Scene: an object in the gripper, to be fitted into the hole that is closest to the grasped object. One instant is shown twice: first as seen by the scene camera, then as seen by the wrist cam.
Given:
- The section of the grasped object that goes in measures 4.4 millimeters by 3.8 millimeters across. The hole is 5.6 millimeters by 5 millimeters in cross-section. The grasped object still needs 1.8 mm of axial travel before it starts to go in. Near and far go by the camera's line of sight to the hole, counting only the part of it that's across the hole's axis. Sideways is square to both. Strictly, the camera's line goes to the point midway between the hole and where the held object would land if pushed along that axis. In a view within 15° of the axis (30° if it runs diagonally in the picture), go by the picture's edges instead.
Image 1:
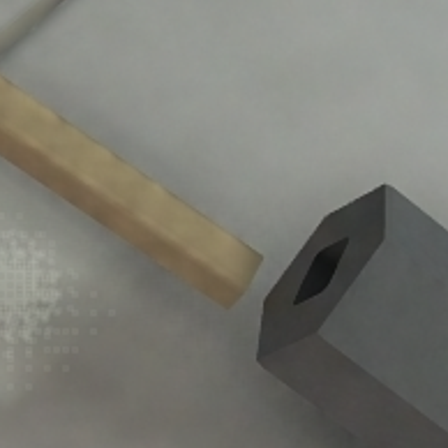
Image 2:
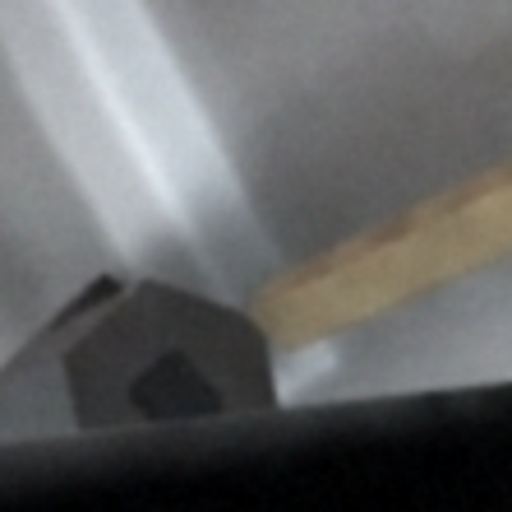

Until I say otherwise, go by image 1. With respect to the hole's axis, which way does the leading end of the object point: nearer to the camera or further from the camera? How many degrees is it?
nearer, 9 degrees

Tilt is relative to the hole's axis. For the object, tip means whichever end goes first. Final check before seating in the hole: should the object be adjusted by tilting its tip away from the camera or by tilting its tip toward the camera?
It should be adjusted by tilting its tip 9° away from the camera.

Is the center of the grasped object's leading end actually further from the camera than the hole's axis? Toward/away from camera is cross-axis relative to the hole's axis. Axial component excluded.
yes

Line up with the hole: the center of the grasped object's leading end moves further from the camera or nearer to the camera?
nearer

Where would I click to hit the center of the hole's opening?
(321, 270)

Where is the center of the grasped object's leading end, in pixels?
(245, 283)

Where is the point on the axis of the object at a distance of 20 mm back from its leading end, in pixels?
(40, 142)

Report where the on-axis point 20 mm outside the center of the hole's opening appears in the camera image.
(116, 113)

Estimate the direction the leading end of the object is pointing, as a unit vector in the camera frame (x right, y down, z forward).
[0.81, 0.57, 0.13]

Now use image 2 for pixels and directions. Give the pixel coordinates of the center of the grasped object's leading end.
(282, 315)

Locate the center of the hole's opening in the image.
(176, 398)

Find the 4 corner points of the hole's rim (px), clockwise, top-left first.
(123, 391), (174, 343), (228, 405), (178, 453)

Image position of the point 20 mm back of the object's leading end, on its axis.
(435, 242)

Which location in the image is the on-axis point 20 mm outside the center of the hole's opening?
(282, 352)

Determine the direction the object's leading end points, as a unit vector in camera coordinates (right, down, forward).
[-0.57, 0.25, 0.78]

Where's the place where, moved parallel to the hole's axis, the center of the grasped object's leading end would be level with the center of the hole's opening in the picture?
(273, 319)

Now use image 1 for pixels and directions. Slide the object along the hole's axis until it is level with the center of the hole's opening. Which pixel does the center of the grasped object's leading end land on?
(262, 295)
